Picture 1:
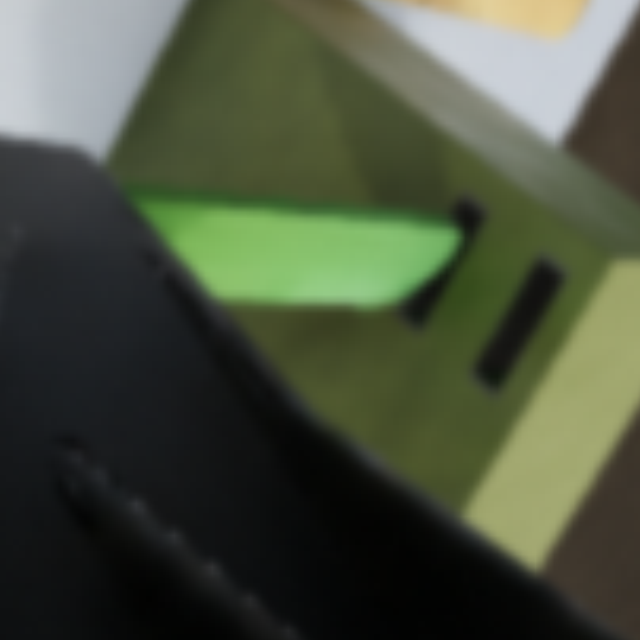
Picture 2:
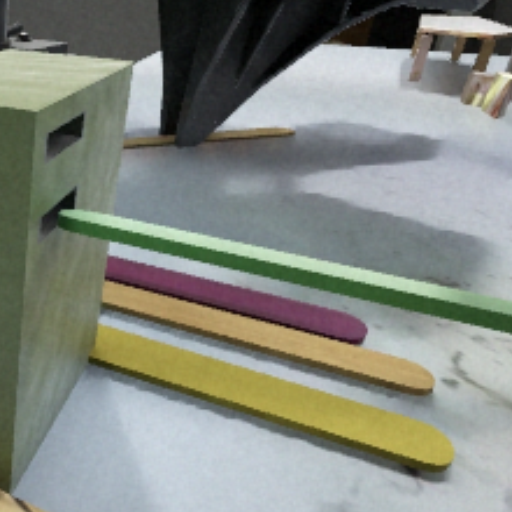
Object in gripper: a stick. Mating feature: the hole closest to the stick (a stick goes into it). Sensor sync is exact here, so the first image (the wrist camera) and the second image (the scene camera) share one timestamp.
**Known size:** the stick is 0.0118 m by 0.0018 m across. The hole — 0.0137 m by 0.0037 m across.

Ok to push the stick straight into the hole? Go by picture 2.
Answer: Not yet. Twist the stick 16.3° counterclockwise, as seen from its tail end. Then guide it straight in.
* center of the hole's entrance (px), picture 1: [441, 262]
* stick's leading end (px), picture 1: [433, 262]
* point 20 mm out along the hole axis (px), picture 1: [321, 257]
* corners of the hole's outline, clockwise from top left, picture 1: [460, 196], [486, 215], [421, 329], [397, 308]
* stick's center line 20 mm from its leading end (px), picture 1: [317, 253]
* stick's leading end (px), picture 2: [61, 216]
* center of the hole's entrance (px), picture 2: [59, 212]
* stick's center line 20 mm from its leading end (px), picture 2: [210, 249]
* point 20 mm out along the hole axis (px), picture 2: [209, 245]
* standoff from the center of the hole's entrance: 0.3 mm
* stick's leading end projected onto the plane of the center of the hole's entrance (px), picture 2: [59, 216]
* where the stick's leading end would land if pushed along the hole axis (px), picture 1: [435, 262]

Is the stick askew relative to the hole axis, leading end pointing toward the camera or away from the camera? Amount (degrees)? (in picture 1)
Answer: away, 1.3°
